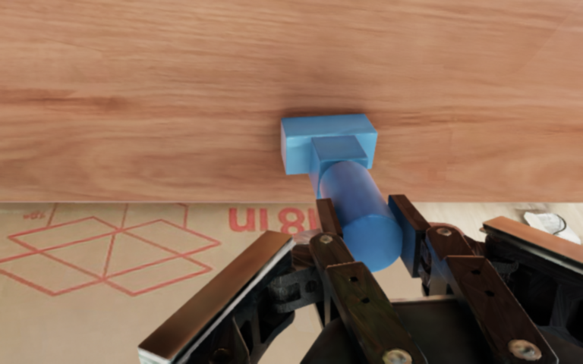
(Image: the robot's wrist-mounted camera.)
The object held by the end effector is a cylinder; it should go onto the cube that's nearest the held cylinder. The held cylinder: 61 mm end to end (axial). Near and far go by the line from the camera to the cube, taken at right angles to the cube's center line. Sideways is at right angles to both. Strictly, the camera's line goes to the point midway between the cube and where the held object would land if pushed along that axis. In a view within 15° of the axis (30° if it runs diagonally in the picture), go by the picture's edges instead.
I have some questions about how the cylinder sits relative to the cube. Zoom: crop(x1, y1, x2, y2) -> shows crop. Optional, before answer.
crop(220, 110, 430, 320)
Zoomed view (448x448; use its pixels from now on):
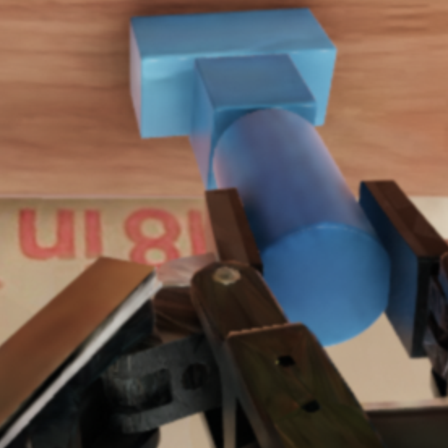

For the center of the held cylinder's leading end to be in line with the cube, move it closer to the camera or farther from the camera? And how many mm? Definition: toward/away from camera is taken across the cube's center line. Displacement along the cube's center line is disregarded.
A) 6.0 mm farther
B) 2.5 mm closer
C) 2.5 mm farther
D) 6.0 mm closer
C

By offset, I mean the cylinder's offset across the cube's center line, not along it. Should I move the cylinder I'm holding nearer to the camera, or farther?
I should move it farther.

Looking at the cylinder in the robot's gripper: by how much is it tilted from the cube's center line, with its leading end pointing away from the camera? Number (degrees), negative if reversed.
13

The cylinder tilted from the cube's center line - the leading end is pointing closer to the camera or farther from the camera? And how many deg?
13° farther

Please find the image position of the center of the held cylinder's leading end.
(268, 159)

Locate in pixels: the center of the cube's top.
(261, 152)

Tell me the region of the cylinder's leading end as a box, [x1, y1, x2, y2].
[212, 108, 323, 207]

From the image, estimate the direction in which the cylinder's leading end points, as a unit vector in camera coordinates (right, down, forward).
[-0.03, -0.41, 0.91]

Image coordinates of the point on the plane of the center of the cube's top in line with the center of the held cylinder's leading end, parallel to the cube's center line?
(261, 144)
